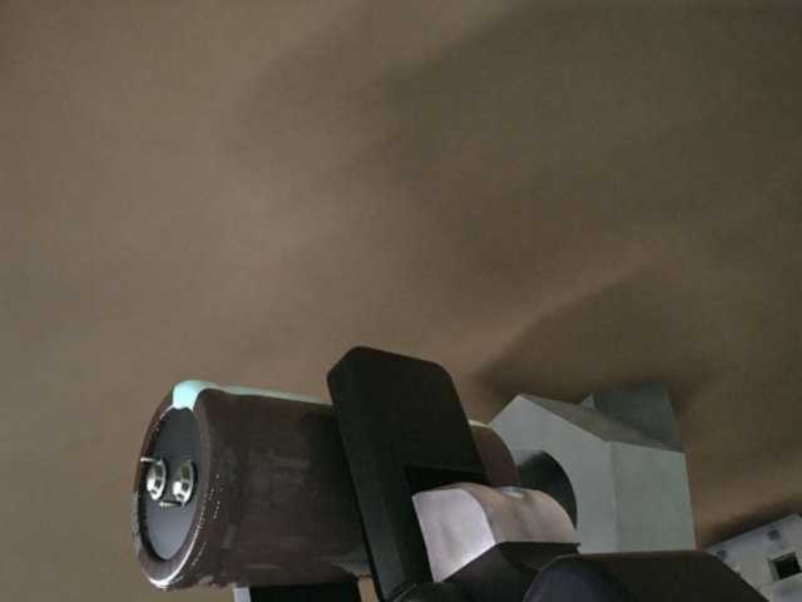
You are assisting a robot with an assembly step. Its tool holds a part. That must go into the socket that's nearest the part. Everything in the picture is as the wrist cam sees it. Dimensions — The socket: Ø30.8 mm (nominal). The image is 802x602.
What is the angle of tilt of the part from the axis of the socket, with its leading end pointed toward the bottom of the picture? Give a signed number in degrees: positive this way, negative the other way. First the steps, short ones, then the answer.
Leading end at [466, 495]
50 mm back along its center line: [234, 483]
If it were straight, that would be at [232, 477]
The difference has a component of 6.0 px toward the bottom of the picture
At about 6.81 px/mm, that's 6.0 / 6.81 = 0.9 mm
Its rear end leans asin(0.9 / 50) = 1° that way, so its leading end points toward the top of the picture
Answer: -1

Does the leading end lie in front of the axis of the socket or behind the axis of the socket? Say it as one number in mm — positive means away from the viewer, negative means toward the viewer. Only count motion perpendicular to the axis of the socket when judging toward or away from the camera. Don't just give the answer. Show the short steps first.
Leading end at [466, 495], socket at [523, 512]
Gap along the axis ≈ 32.4 mm
Pushed straight in, it lands at [569, 503]
Its miss has a component of 45.3 px toward the viewer
Scale that way ≈ 3.42 px/mm
Offset = 45.3 / 3.42 = 13.2 mm
Answer: -13.2
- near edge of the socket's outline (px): [577, 516]
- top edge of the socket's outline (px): [524, 446]
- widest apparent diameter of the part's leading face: 155 px
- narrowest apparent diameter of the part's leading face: 107 px
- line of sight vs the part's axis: 45 degrees
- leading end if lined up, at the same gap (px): [421, 506]
